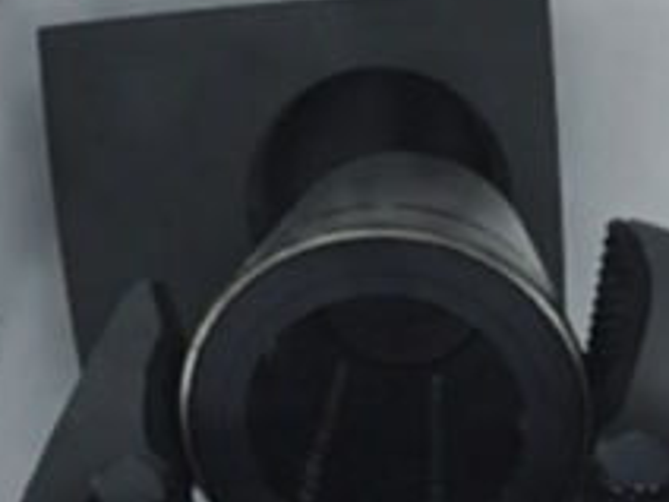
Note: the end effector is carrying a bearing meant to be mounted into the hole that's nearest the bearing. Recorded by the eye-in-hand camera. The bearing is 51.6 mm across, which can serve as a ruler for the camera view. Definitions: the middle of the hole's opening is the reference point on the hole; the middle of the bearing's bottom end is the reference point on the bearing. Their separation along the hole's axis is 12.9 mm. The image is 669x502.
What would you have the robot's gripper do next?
Swing the bearing's rear end 4.2° right, pivoting on its leading end. Shift the bearing 4.6 mm left and 13.7 mm up in the image. Then guide it straight in.
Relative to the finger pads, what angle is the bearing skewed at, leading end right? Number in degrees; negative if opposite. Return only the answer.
-0.1
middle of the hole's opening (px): (378, 202)
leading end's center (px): (403, 280)
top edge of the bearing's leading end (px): (402, 151)
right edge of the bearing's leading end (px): (533, 280)
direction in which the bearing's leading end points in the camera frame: [0.00, -0.12, 0.99]
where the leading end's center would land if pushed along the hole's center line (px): (401, 265)
